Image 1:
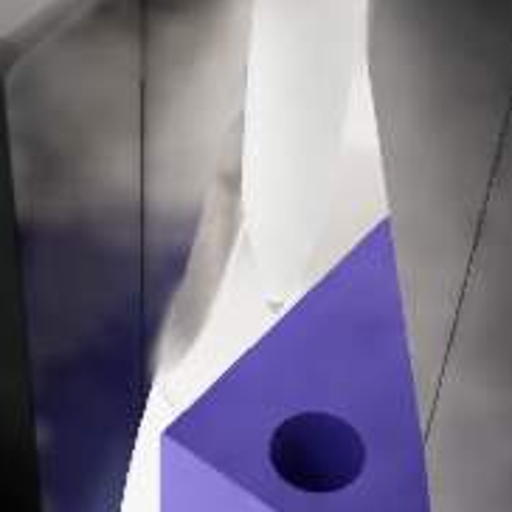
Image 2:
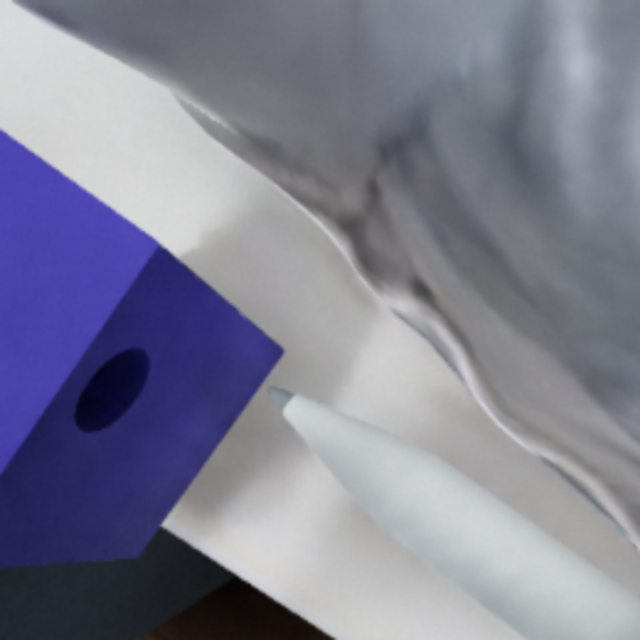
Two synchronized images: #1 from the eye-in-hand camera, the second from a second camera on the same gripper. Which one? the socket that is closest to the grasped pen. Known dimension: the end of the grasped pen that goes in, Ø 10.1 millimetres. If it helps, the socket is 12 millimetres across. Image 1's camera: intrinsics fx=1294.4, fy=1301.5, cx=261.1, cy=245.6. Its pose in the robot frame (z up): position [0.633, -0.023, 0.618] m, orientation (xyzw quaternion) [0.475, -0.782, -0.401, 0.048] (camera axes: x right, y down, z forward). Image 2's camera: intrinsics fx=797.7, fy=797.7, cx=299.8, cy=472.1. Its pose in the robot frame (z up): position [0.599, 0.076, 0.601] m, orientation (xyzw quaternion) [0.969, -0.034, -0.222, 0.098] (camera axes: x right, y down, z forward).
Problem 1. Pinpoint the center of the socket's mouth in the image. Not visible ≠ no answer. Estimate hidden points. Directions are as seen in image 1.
[317, 451]

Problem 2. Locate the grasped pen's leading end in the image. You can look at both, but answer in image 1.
[274, 312]

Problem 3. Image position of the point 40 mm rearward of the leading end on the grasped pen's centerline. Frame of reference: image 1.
[302, 46]

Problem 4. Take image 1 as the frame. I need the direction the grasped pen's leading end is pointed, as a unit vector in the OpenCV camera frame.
[-0.06, 0.69, 0.72]

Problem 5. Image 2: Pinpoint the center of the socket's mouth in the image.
[113, 391]

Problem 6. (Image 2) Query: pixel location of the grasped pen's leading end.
[268, 387]

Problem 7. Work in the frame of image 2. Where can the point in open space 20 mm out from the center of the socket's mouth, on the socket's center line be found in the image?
[241, 491]

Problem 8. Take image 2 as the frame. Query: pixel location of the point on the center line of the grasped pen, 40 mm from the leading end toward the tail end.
[555, 601]

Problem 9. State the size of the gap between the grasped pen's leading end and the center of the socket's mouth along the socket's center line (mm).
14 mm

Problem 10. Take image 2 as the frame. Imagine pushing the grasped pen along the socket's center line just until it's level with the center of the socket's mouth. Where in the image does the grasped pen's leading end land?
[181, 323]

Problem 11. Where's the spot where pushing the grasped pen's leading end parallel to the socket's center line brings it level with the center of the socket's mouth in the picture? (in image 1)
[267, 384]

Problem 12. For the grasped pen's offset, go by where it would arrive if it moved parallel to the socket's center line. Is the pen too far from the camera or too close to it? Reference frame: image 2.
Too far from the camera, by 3 mm.

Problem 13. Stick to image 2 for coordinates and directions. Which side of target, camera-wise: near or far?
Far.

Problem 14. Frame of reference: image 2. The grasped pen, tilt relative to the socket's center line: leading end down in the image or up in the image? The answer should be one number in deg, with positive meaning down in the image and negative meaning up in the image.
0

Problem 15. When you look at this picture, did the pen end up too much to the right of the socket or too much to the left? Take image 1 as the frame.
left

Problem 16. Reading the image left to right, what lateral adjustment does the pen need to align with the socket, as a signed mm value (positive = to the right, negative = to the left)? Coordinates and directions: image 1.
+7 mm
